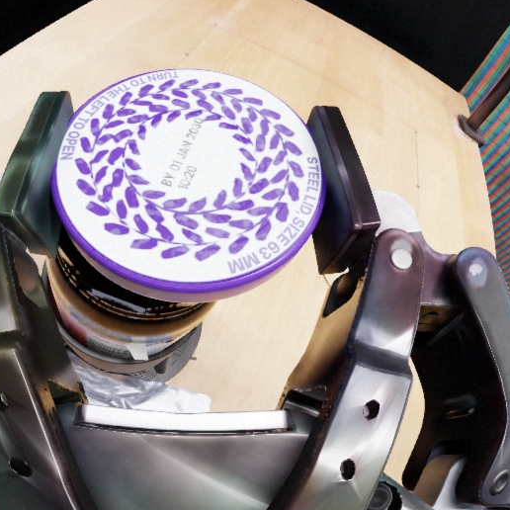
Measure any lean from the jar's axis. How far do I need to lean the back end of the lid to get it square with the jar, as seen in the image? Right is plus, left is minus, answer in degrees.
11°
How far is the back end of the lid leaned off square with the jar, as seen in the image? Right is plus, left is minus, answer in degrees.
-11°
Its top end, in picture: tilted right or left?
left
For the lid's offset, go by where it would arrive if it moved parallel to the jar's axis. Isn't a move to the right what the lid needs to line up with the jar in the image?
No
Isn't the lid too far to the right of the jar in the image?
Yes
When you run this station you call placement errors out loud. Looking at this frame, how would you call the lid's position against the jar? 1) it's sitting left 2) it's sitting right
2
